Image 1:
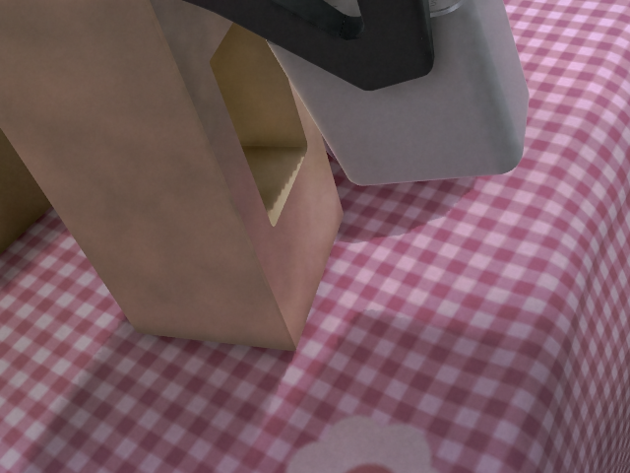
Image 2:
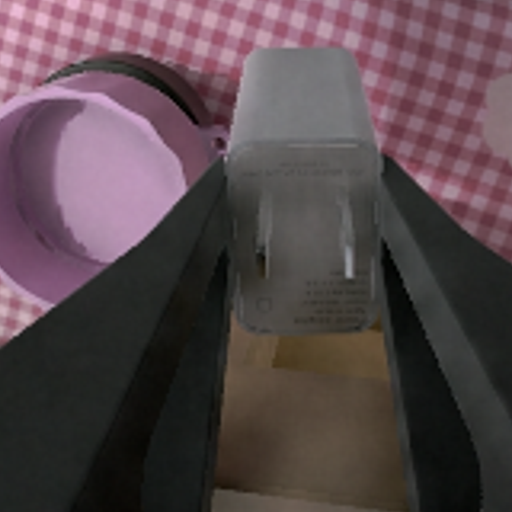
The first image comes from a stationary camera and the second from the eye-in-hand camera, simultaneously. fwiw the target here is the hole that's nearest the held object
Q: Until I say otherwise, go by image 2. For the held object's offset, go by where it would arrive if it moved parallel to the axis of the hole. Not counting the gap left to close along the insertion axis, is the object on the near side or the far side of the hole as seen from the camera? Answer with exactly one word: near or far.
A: near
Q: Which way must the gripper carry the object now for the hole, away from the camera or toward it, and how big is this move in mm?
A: Away from the camera, 3.2 mm.
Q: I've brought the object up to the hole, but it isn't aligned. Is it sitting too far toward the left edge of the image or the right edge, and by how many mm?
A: The left edge, 5.6 mm
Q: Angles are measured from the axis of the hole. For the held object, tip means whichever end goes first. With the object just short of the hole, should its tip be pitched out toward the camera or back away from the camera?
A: Out toward the camera
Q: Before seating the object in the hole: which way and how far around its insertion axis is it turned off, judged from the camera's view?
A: counterclockwise 8°
